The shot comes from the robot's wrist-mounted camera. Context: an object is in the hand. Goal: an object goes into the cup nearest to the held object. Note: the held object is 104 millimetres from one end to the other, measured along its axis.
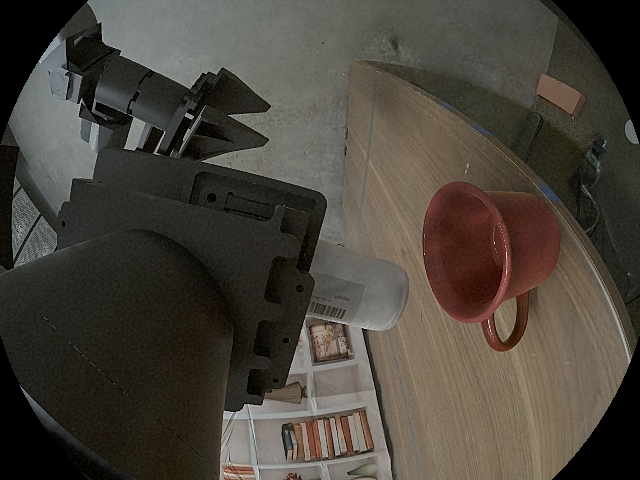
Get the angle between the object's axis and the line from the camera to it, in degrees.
67.7 degrees
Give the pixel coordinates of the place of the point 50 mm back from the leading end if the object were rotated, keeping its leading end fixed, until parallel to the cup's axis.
[326, 310]
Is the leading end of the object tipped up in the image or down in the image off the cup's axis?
Down
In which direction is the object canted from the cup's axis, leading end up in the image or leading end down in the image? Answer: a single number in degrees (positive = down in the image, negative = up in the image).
22.7
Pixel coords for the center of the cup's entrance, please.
[455, 254]
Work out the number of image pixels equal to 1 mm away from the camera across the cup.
0.9
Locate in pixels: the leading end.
[396, 299]
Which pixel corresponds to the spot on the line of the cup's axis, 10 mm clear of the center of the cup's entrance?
[443, 256]
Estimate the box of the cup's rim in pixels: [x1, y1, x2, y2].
[423, 187, 502, 318]
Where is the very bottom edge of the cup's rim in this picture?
[464, 318]
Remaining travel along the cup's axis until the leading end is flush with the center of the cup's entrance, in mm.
36.2 mm
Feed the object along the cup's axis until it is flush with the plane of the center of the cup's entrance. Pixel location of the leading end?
[439, 290]
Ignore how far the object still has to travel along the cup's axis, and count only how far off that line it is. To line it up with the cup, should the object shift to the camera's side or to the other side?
the camera's side
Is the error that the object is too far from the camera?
Yes
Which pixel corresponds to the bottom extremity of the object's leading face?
[389, 328]
